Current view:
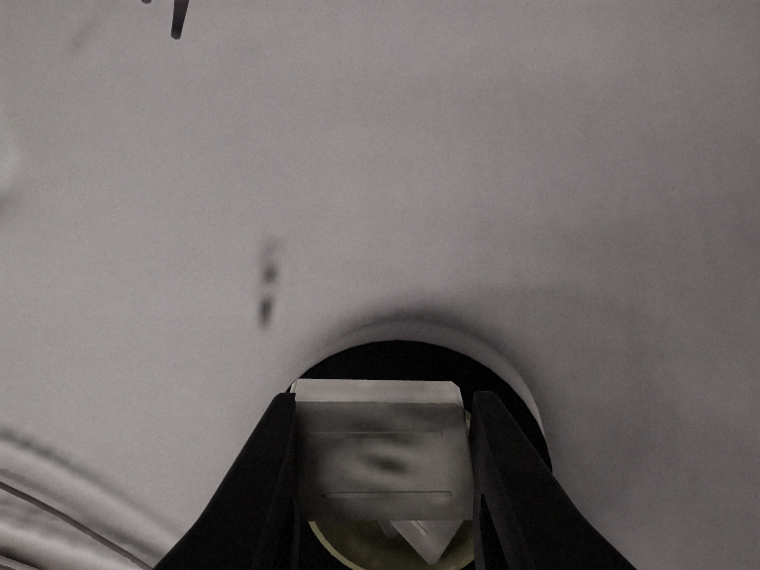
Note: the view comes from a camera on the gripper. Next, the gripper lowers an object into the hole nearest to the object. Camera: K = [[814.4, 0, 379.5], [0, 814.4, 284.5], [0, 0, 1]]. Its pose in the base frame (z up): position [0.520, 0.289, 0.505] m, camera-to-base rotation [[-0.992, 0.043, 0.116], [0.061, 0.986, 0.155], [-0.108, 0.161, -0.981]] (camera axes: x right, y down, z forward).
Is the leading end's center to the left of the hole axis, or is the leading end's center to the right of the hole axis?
Left
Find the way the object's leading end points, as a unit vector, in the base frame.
[0.11, -0.14, -0.98]
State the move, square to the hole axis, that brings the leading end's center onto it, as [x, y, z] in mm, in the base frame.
[0.3, 18.1, 0.0]
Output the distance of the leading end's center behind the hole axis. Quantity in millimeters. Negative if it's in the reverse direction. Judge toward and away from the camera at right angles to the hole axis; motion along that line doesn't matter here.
-17
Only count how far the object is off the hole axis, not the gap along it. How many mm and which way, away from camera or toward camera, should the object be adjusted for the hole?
17 mm away from the camera.
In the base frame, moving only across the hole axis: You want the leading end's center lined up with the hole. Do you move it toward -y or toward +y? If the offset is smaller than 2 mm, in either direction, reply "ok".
+y
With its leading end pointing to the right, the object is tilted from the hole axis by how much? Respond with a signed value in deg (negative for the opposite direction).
-8
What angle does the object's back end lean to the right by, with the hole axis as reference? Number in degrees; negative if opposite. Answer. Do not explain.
+8
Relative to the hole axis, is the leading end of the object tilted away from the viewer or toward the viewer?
Toward
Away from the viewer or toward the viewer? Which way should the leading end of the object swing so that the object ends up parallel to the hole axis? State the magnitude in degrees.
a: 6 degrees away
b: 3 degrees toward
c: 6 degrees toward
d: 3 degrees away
a
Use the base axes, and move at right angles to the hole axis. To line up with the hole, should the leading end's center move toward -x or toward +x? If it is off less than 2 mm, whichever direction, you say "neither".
neither
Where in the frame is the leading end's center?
(385, 436)
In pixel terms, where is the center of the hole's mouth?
(401, 487)
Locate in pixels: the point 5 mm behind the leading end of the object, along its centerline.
(385, 451)
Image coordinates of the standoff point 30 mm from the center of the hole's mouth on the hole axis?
(385, 566)
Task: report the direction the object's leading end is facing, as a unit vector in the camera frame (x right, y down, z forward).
[-0.01, -0.29, 0.96]
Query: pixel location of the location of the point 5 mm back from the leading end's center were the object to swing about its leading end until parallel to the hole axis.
(382, 447)
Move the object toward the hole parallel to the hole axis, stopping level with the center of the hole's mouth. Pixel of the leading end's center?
(397, 395)
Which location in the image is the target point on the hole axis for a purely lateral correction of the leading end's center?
(390, 542)
